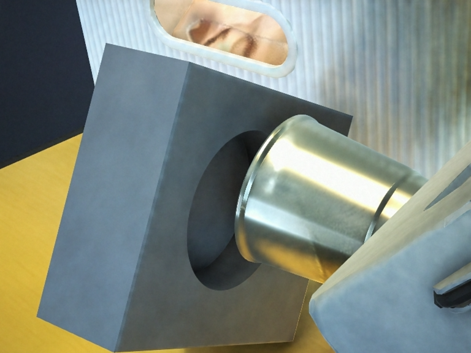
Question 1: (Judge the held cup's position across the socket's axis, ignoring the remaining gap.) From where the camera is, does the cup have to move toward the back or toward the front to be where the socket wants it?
front

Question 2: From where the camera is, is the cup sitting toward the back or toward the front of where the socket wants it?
back

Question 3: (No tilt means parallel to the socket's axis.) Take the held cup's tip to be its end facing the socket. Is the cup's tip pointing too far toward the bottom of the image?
No

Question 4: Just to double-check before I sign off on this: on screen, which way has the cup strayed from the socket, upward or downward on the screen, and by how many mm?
Upward, 14 mm

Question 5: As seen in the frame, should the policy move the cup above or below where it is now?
Below

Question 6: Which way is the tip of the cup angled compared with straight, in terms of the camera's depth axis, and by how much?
Toward the camera, 6°

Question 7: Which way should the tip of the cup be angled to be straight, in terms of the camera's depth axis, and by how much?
Away from the camera, 6°

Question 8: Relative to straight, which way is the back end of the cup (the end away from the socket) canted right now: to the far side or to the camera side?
Far side
